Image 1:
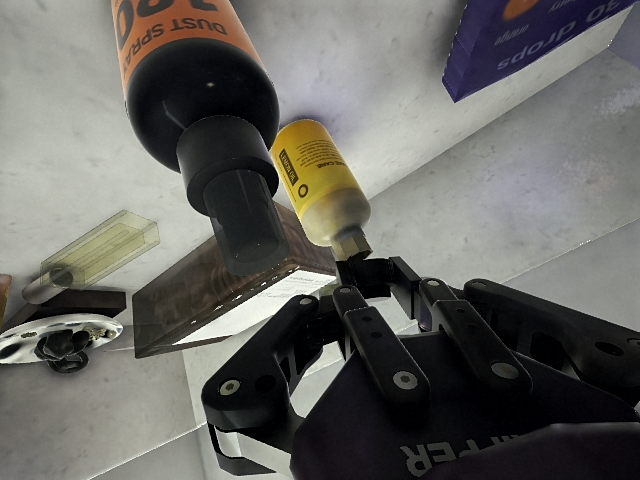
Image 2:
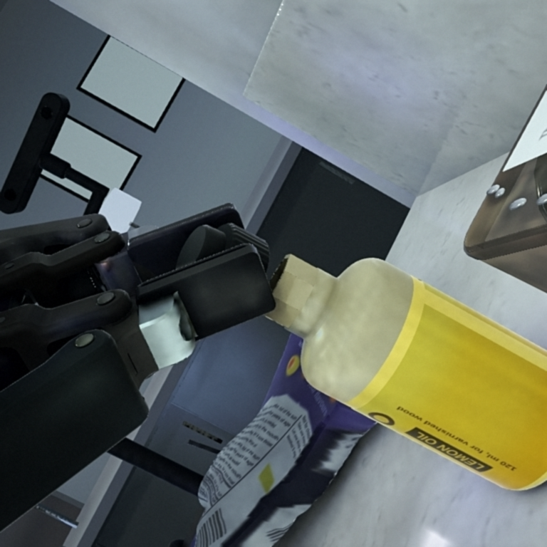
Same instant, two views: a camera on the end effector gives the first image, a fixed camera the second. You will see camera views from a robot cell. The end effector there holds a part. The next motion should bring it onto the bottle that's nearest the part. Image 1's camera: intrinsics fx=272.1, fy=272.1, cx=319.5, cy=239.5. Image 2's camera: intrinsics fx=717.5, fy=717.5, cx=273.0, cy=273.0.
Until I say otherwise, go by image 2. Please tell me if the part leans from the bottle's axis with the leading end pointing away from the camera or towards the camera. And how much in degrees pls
17.7° away

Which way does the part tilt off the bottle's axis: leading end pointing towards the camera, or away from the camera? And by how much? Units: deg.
17.7° away

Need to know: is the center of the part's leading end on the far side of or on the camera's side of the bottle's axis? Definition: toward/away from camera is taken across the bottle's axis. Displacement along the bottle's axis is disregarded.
far side

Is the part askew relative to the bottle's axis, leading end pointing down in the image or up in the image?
up

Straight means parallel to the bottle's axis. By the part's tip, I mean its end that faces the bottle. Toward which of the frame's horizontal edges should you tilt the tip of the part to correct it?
Toward the bottom edge

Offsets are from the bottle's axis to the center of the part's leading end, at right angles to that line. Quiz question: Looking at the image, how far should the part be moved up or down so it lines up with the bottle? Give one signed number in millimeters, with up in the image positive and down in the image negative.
+2.9 mm

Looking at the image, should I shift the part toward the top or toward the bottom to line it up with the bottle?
Shift it toward the top of the image.
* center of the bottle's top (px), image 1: (357, 258)
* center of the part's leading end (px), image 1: (368, 265)
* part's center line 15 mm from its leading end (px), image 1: (373, 290)
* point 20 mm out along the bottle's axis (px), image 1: (372, 287)
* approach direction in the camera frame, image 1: [-0.39, -0.83, 0.40]
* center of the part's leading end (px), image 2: (245, 278)
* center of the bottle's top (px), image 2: (273, 283)
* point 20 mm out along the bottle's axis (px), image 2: (217, 252)
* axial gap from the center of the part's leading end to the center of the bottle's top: 8.0 mm
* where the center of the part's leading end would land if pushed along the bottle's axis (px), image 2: (267, 290)
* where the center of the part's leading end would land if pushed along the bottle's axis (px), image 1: (362, 253)
